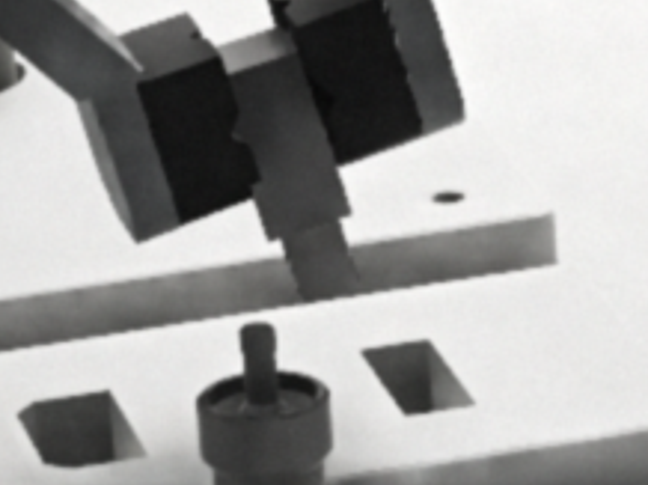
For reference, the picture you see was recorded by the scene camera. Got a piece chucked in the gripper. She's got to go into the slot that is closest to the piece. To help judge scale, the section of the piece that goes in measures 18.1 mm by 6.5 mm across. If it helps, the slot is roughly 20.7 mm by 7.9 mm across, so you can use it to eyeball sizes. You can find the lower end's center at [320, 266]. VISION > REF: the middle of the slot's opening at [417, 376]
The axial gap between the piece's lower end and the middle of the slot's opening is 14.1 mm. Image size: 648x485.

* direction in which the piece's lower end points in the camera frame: [0.29, 0.88, 0.37]
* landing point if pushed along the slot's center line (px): [330, 389]
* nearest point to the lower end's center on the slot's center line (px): [408, 254]
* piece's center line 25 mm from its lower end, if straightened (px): [303, 45]

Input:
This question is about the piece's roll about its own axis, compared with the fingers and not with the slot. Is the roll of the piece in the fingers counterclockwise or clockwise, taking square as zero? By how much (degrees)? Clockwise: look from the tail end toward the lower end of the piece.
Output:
clockwise, 6°

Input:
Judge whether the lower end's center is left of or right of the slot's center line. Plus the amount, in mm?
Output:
left, 9 mm

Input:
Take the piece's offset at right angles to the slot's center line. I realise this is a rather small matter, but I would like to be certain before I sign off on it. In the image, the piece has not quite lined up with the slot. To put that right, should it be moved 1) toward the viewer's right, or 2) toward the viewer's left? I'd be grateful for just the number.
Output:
1

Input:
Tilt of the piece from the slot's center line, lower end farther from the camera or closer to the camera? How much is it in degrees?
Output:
farther, 1°

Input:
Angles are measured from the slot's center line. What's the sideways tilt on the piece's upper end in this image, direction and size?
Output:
Left, 12°

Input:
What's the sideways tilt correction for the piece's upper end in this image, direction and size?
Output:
Right, 12°

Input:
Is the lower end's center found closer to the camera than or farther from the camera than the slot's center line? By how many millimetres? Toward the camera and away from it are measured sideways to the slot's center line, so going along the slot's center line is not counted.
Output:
closer, 2 mm

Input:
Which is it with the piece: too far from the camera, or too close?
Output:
Too close to the camera, 2 mm.
